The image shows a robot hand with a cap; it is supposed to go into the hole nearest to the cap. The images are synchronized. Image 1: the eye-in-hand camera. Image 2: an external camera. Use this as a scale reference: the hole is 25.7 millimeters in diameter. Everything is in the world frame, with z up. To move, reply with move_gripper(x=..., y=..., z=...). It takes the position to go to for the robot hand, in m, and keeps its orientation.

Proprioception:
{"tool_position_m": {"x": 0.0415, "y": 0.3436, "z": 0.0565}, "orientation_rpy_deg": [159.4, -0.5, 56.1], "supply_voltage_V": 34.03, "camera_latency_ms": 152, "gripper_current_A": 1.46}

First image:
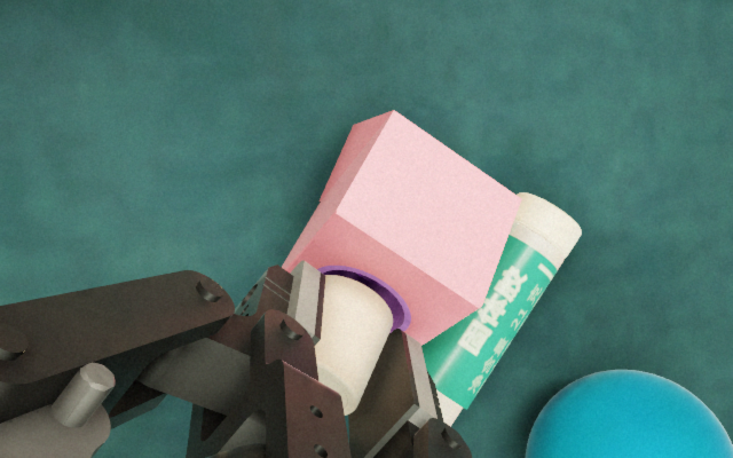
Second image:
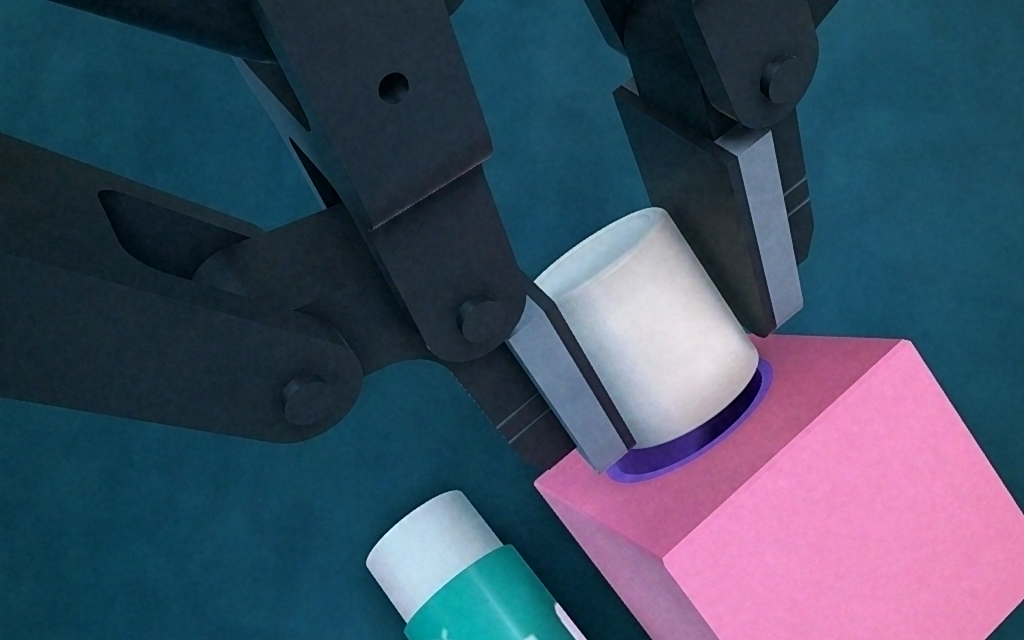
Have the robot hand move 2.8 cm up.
move_gripper(x=0.0415, y=0.3436, z=0.0845)
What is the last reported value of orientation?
[159.4, -0.5, 56.1]
